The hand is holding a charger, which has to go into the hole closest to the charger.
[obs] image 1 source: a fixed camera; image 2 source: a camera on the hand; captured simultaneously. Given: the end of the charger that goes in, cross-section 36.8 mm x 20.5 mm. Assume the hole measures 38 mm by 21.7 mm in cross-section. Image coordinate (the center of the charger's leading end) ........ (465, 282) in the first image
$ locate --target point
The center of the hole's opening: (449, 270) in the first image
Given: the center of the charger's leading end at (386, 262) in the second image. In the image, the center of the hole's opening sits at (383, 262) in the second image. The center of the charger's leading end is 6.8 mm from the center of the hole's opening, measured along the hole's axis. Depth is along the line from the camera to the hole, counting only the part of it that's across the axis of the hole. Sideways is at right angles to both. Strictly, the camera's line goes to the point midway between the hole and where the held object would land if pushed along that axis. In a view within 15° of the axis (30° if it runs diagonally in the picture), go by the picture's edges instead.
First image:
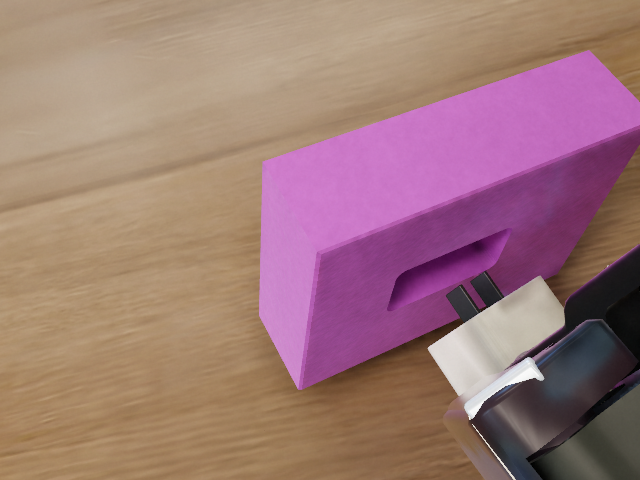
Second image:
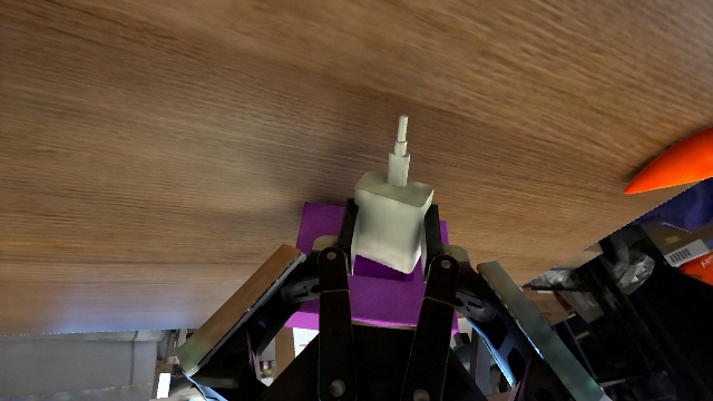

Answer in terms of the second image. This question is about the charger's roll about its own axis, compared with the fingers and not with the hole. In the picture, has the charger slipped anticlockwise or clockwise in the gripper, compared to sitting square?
clockwise
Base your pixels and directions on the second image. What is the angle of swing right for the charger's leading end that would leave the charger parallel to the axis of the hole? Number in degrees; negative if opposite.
-12
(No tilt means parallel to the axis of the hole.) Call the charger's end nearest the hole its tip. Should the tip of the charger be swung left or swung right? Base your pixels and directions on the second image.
It should be swung left.
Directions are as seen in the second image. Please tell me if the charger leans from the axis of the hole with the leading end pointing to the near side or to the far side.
near side
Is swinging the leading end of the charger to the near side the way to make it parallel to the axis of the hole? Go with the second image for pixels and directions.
no
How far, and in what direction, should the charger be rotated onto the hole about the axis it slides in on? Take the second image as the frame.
25 degrees counterclockwise
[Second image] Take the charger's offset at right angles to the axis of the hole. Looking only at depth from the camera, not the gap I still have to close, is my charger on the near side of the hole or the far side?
It's on the near side.
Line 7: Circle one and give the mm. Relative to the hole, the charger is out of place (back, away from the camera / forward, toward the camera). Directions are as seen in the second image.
Forward, toward the camera, 3.3 mm
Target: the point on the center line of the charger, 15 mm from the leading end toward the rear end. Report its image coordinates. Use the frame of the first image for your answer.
(498, 329)
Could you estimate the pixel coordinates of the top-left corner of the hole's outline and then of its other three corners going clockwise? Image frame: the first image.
(397, 274), (515, 224), (494, 266), (385, 314)
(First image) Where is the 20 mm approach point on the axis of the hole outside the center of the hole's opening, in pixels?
(489, 328)
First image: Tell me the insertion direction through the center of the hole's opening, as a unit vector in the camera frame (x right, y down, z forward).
[-0.46, -0.75, 0.47]
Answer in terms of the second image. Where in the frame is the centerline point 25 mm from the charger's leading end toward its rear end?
(389, 232)
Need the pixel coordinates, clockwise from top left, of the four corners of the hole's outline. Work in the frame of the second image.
(355, 244), (412, 251), (414, 282), (352, 274)
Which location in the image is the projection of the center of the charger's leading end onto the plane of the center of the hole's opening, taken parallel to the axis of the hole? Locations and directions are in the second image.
(383, 267)
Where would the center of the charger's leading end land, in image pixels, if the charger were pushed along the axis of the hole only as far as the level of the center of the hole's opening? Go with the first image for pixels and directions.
(452, 263)
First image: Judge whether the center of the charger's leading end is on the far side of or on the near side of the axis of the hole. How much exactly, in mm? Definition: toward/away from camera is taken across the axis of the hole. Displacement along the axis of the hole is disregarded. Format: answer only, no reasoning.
3.1 mm to the near side
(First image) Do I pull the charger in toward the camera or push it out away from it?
Push it out away from the camera, 3.1 mm.
